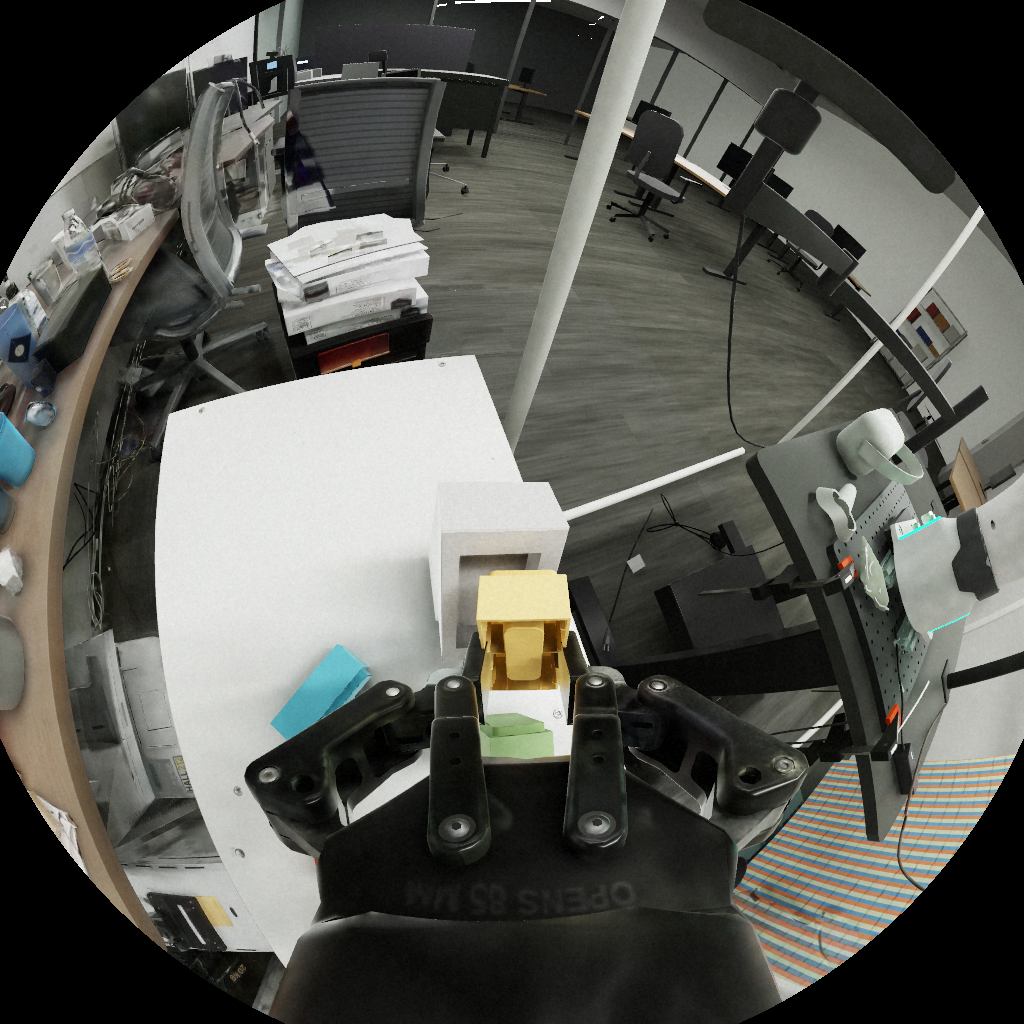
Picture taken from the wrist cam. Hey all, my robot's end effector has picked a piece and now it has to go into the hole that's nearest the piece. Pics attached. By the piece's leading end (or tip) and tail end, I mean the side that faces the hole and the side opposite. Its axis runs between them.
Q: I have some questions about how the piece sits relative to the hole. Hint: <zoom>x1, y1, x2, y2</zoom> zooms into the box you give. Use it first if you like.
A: <zoom>400, 450, 660, 710</zoom>
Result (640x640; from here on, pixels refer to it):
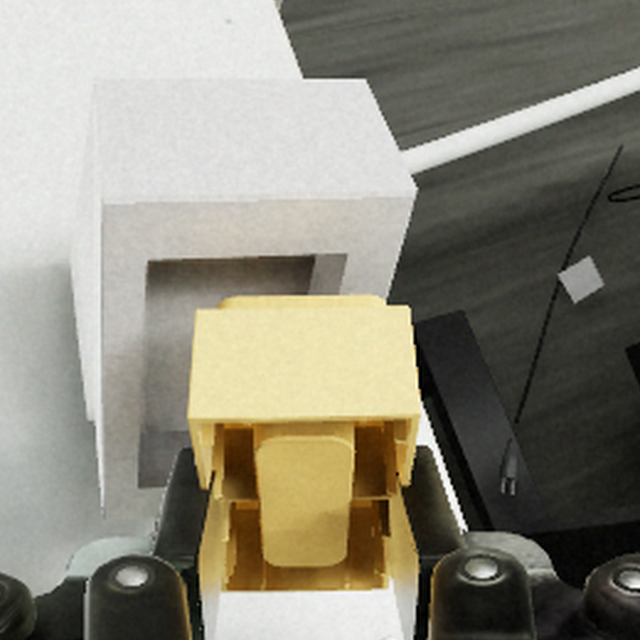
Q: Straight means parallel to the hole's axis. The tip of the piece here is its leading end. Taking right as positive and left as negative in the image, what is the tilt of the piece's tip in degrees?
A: 11°
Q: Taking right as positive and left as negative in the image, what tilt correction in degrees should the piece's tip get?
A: -11°
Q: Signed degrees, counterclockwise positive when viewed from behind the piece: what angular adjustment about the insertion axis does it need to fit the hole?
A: -9
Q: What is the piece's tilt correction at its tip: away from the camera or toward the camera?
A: The tip needs 2° away from the camera.
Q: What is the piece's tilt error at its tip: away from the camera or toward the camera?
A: The tip is off by 2° toward the camera.
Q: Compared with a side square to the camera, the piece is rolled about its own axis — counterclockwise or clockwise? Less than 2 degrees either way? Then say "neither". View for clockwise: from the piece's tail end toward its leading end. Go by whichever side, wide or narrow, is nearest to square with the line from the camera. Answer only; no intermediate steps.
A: neither
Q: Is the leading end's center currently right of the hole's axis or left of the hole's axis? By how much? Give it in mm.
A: 11.9 mm right
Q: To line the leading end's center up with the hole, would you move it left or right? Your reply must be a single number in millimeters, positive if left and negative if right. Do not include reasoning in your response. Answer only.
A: 11.9
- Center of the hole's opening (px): (230, 386)
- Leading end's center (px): (302, 400)
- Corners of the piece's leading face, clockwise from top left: (214, 295), (388, 292), (369, 477), (236, 479)
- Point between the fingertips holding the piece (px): (303, 493)
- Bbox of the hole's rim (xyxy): [137, 252, 348, 489]
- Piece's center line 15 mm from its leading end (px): (303, 474)
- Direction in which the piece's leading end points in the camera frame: [0.00, -0.66, 0.75]
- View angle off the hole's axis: 52 degrees
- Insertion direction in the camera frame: [-0.18, -0.60, 0.78]
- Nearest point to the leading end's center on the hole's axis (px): (236, 413)
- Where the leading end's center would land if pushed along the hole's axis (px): (295, 373)
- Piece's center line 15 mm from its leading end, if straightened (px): (321, 469)
